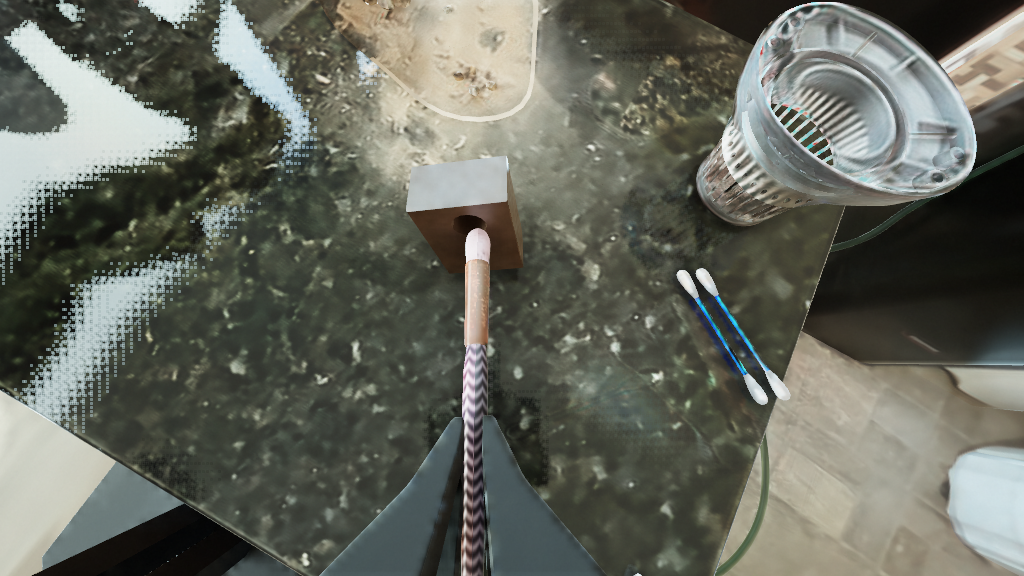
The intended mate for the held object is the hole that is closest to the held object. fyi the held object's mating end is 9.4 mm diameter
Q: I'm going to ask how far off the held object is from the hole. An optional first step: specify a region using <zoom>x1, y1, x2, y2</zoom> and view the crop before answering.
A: <zoom>410, 200, 530, 320</zoom>
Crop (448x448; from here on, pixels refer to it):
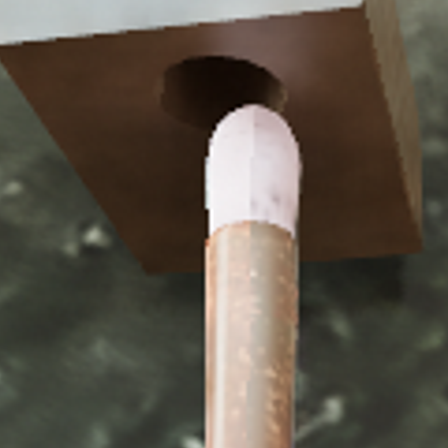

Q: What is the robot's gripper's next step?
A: Shift the held object 3.6 mm to the left and 1.8 mm toward the viewer. Then guide it straight in.

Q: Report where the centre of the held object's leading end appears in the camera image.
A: x=254, y=111

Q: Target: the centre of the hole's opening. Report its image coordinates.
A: x=220, y=95

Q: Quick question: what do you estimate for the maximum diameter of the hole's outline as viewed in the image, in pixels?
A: 131 px

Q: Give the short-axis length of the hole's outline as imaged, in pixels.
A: 74 px

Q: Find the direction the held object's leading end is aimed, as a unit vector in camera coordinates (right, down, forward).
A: [-0.03, -0.90, 0.43]

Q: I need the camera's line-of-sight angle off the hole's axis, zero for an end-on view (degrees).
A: 55°

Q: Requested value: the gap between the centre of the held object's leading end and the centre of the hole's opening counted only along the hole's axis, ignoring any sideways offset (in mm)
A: 0.5 mm

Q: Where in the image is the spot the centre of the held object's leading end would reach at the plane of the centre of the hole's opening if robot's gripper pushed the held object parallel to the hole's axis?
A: x=255, y=107

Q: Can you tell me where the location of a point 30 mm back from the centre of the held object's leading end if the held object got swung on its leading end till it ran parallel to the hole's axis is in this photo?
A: x=247, y=377
